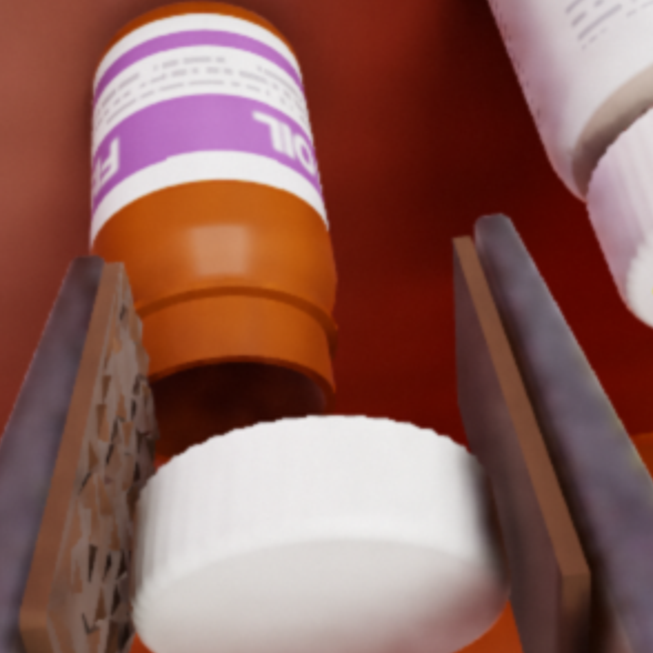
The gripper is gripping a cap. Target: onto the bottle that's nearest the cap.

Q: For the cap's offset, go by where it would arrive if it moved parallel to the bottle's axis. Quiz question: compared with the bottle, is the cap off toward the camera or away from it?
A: Toward it
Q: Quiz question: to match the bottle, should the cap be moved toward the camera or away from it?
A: Away from it
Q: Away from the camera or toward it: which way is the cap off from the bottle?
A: toward
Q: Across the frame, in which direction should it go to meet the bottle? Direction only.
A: left
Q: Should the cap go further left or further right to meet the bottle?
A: left
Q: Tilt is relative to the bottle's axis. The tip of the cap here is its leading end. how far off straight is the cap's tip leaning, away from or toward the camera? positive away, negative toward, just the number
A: +5°
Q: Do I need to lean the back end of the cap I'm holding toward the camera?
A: No.
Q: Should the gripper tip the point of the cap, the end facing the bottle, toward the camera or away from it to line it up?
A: Toward the camera
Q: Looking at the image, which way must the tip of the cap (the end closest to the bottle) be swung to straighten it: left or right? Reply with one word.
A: left
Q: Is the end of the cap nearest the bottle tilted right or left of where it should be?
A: right
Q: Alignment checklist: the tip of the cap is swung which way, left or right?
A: right
